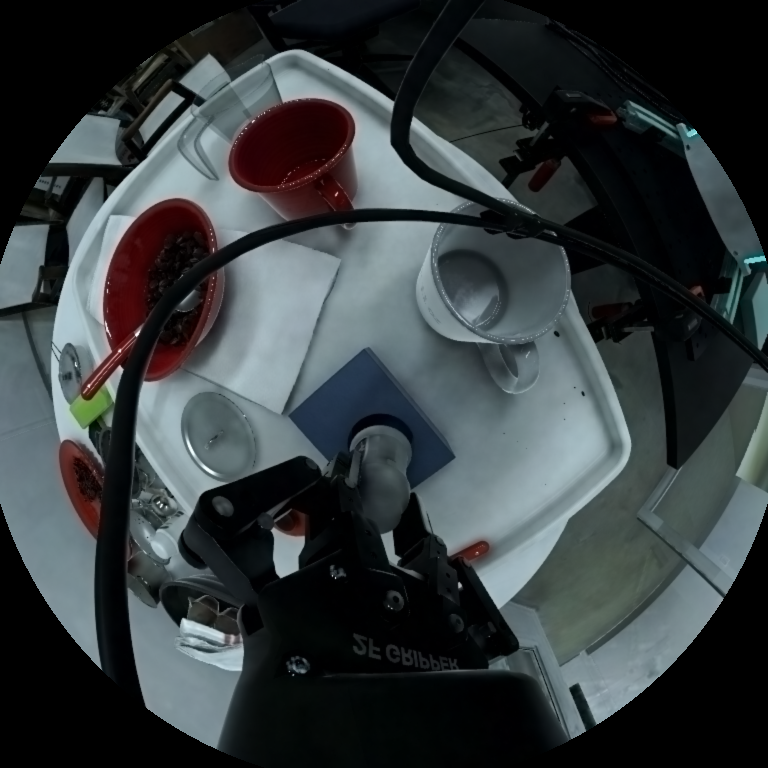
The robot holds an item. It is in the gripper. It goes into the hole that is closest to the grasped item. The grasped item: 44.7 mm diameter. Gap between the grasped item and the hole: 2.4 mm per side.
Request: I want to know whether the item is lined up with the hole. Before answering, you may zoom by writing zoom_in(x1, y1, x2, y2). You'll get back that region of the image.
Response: zoom_in(270, 360, 440, 530)
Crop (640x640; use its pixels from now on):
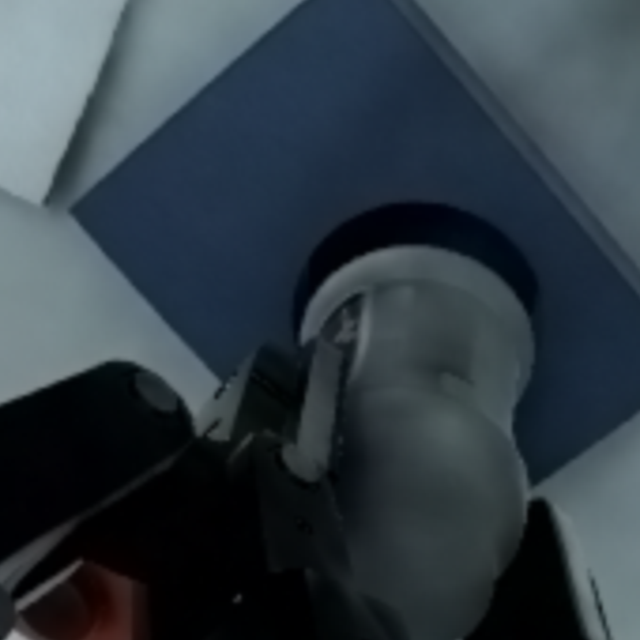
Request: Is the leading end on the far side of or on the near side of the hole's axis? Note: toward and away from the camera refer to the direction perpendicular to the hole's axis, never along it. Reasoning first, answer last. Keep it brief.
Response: Leading end at (416, 348), hole at (417, 323)
Gap along the axis ≈ 4.0 mm
Pushed straight in, it lands at (417, 340)
Its miss has a component of 16.8 px to the far side
Scale that way ≈ 4.68 px/mm
Offset = 16.8 / 4.68 = 3.6 mm
Answer: Far side
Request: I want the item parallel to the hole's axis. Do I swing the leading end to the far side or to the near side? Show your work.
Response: If it were straight, the item would be seen about 24° from end-on
It's seen about 30° from end-on
Its rear end leans 30 - 24 = 6° to the far side, so its leading end points to the near side
Answer: Far side
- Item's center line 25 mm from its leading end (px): (408, 420)
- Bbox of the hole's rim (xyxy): [292, 202, 544, 434]
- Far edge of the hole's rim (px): (404, 433)
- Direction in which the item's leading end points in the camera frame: [0.04, -0.27, 0.96]
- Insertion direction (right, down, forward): [0.03, -0.16, 0.99]
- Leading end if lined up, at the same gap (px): (416, 331)
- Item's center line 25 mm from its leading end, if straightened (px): (410, 406)
